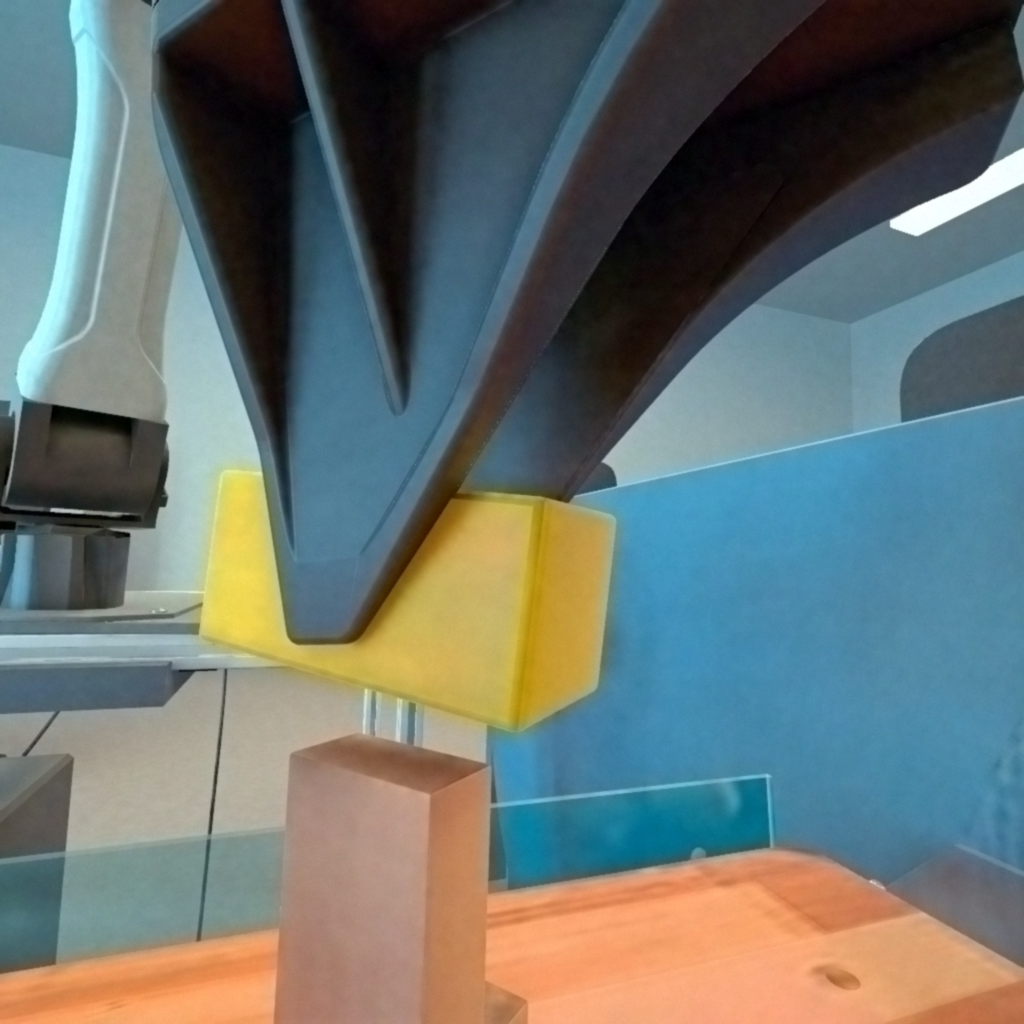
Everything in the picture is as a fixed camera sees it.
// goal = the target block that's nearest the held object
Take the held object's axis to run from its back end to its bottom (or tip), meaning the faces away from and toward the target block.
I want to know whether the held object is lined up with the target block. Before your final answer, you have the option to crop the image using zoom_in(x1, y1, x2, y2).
zoom_in(100, 330, 690, 920)
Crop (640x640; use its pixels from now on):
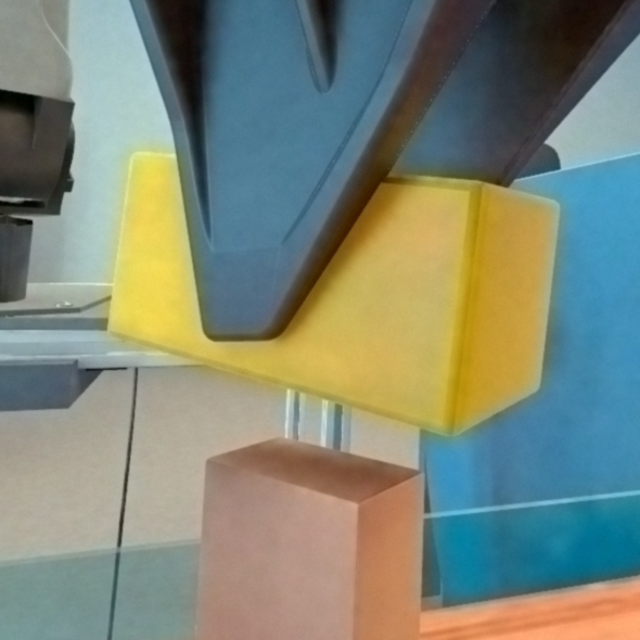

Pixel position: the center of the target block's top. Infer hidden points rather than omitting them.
(315, 463)

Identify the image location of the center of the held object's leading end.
(319, 364)

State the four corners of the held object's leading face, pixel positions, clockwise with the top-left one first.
(101, 336), (243, 320), (542, 392), (454, 441)

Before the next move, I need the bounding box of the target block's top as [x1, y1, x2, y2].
[205, 434, 429, 502]

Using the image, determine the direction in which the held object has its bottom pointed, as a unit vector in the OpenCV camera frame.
[-0.12, 0.99, -0.03]

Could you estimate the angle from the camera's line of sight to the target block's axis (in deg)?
72.6°

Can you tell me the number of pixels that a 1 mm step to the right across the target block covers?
6.9

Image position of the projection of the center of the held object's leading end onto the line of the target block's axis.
(320, 364)

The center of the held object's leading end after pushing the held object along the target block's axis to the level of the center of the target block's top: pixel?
(315, 464)

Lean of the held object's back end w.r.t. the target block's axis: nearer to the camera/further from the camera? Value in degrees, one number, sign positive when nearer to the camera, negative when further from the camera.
4.0

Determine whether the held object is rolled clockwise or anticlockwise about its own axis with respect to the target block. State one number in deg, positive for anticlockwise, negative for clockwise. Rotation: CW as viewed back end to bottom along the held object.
4.2
